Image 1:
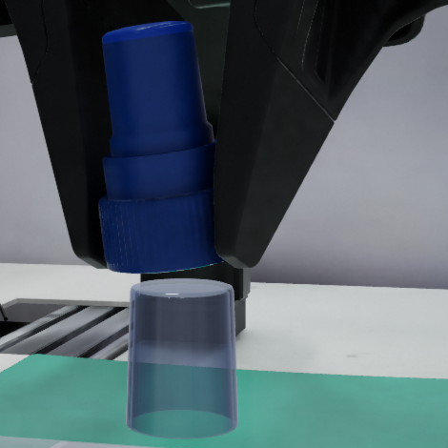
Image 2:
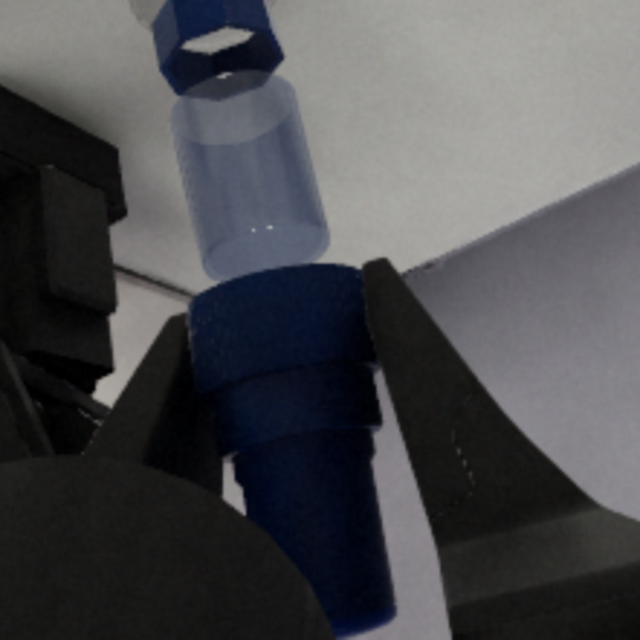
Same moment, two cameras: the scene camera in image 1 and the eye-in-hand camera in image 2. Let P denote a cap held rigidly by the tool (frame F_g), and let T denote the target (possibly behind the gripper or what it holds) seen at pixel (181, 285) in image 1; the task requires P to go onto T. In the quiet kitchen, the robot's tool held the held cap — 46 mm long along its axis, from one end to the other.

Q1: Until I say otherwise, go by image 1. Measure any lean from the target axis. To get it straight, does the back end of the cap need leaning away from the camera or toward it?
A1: Away from the camera
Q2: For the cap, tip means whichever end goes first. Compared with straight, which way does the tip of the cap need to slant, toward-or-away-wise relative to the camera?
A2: Toward the camera
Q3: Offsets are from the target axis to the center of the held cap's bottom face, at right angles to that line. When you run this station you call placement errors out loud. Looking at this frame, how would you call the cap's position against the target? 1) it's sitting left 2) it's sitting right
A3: 1
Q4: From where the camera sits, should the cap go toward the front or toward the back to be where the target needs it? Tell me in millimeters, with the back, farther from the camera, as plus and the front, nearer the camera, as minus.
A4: +1.4 mm
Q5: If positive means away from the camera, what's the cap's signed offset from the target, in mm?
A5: -1.4 mm
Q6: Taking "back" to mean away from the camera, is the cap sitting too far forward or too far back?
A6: too far forward
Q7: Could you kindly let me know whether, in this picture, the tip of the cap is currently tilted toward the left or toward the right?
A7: The tip is tilted toward the right.
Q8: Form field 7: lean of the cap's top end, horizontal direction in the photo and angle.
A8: Left, 7.4°
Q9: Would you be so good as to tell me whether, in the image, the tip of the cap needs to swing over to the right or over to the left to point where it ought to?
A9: It needs to swing 7.4° over to the left.
